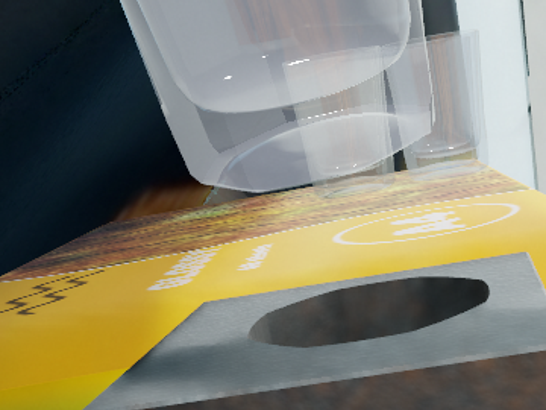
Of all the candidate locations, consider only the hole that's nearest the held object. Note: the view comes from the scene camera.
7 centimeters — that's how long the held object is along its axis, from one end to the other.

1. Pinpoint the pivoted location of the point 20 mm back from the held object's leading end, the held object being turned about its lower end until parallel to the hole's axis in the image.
[296, 23]

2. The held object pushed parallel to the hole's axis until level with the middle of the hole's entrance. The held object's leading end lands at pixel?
[352, 319]

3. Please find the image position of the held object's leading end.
[320, 148]

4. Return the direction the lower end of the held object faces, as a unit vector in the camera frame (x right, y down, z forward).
[0.22, 0.84, 0.50]

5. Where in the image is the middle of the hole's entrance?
[369, 307]

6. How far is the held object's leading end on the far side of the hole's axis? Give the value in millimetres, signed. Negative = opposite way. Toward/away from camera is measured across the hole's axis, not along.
-7.0

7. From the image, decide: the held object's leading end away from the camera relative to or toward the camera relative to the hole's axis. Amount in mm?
Toward, 7.0 mm

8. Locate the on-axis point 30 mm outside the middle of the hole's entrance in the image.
[339, 144]

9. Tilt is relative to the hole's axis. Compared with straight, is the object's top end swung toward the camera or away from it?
The top end is swung toward the camera.

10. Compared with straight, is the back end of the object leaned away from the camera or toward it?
Toward the camera

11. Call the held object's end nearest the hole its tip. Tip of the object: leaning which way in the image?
Right

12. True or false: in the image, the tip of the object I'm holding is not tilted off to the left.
True

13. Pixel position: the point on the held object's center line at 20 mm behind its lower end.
[286, 26]

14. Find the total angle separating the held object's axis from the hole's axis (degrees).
14°
